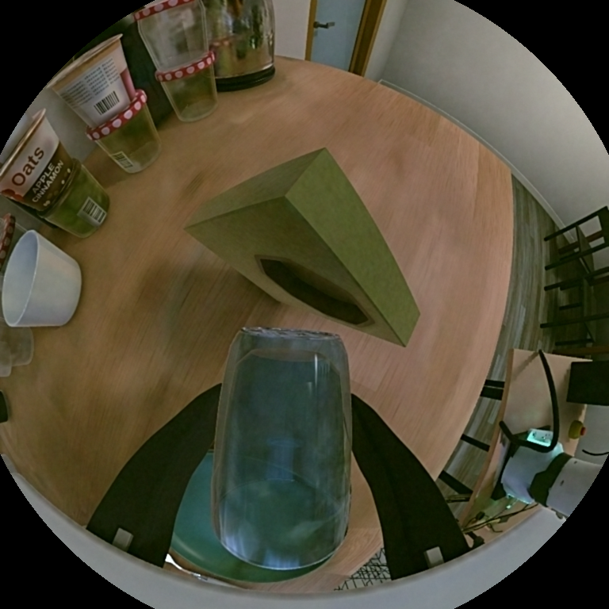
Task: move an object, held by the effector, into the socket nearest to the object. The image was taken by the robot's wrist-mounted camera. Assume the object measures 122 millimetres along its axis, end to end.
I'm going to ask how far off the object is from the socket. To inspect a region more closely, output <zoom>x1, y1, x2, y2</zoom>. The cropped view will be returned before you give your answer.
<zoom>90, 239, 460, 609</zoom>
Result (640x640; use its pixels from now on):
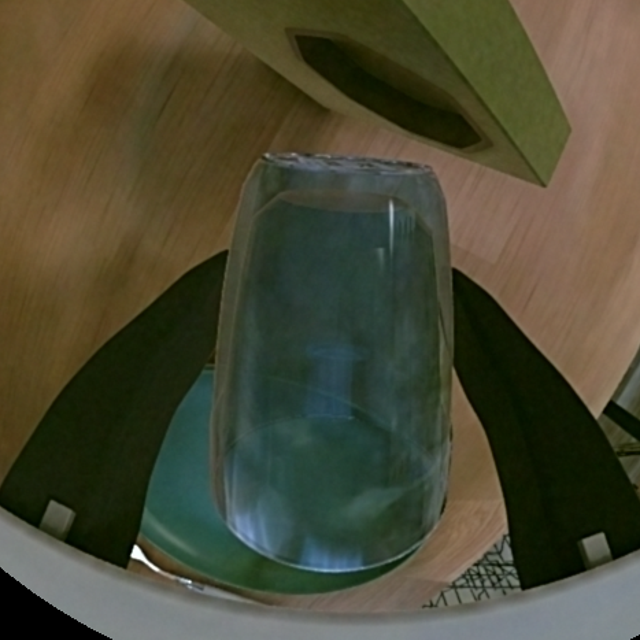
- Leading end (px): [346, 159]
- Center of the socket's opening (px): [384, 96]
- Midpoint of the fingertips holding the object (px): [339, 273]
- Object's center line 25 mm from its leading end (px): [340, 247]
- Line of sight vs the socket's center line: 76.8°
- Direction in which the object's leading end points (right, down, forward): [0.07, -1.00, 0.05]
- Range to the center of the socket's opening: 11.3 cm
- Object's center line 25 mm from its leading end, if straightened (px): [300, 238]
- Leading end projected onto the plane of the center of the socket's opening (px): [382, 96]
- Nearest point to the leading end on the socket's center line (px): [347, 160]
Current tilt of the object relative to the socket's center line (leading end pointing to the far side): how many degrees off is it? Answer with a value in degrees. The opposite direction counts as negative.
-7.3
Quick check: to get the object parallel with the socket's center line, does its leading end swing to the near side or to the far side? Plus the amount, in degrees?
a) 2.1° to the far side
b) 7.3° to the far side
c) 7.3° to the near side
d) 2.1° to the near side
b
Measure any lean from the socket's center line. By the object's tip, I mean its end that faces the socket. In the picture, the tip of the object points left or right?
left
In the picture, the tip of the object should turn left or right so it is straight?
right
